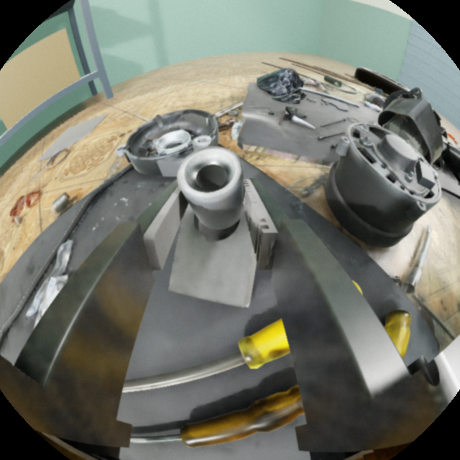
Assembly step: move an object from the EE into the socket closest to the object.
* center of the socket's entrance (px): [216, 216]
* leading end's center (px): [219, 206]
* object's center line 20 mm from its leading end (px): [214, 188]
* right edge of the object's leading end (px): [243, 205]
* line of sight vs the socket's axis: 25°
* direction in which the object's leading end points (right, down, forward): [0.06, 0.30, 0.95]
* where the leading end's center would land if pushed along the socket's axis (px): [223, 211]
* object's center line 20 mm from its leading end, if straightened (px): [207, 190]

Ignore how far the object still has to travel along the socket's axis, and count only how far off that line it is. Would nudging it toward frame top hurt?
Yes

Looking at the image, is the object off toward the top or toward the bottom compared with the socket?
It's off toward the top of the image.

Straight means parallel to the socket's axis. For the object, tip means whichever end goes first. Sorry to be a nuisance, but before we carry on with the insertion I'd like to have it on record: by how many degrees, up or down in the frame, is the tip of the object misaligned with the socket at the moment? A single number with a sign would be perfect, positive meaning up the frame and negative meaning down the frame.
-3°

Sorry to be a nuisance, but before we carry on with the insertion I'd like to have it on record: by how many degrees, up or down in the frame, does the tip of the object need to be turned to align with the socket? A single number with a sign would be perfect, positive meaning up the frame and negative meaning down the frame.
+3°

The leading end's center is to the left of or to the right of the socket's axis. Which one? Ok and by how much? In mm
right, 4 mm
